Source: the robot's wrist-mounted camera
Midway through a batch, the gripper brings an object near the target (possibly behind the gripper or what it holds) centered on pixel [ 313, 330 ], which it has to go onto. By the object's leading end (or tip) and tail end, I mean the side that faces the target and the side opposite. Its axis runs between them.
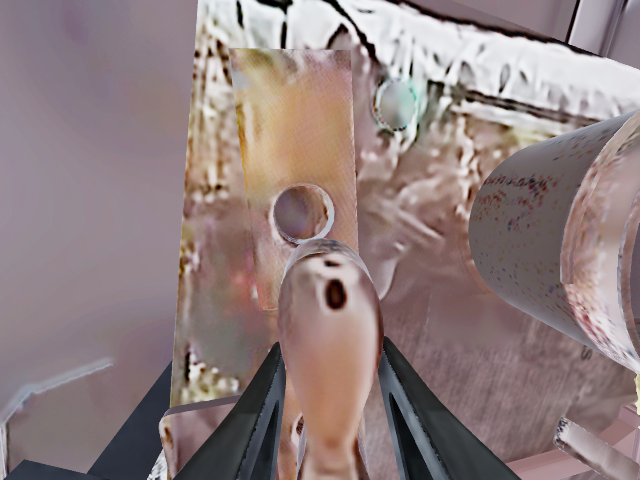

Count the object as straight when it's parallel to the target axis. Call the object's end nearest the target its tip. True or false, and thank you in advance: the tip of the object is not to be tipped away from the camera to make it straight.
True
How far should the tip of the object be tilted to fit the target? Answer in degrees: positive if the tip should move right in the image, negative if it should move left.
-9°
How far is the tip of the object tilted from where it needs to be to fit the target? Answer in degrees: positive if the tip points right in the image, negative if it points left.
+9°
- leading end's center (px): [326, 364]
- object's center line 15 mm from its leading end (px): [326, 390]
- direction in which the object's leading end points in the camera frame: [0.03, -0.15, 0.99]
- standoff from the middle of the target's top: 29.4 mm
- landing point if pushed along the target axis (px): [318, 330]
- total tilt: 9°
